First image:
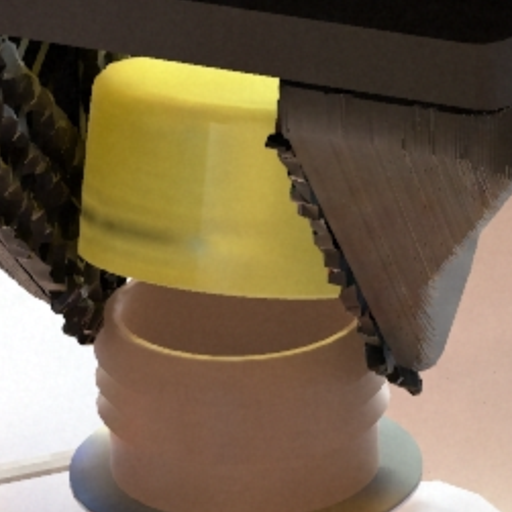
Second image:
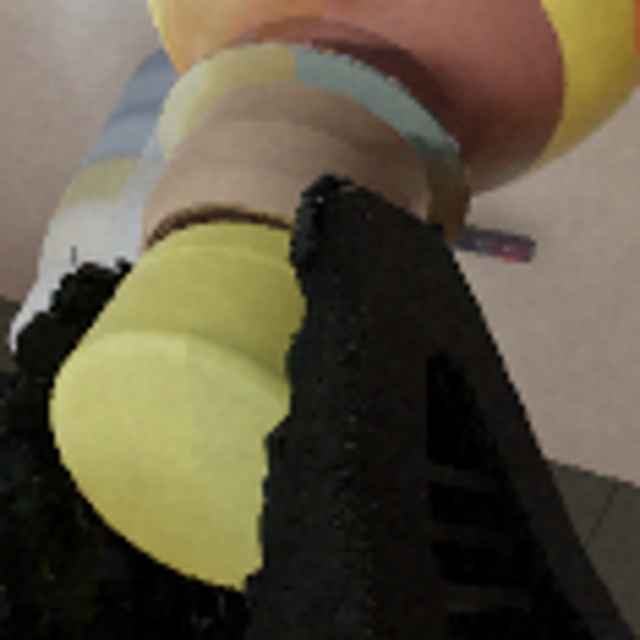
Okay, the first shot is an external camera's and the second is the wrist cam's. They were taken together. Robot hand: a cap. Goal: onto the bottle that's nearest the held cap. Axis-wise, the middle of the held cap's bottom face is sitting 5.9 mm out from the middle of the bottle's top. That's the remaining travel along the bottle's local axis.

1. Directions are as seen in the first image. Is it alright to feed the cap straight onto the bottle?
No. Tilt the cap's tail end 7 degrees left and 12 degrees closer to the camera, pivoting on its leading end. Shift the cap 3.4 mm farther from the camera. Then slide it straight on.
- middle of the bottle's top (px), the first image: [239, 307]
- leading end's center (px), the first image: [242, 263]
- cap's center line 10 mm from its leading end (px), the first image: [251, 155]
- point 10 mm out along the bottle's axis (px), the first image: [235, 207]
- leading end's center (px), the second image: [272, 357]
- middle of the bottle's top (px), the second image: [261, 290]
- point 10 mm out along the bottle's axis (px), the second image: [227, 372]
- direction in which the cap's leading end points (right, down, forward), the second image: [0.44, -0.61, 0.66]
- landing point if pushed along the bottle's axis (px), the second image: [292, 308]
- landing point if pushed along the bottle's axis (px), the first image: [244, 322]
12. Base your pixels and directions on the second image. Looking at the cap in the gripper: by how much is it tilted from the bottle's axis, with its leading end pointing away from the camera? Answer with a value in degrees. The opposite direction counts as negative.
11
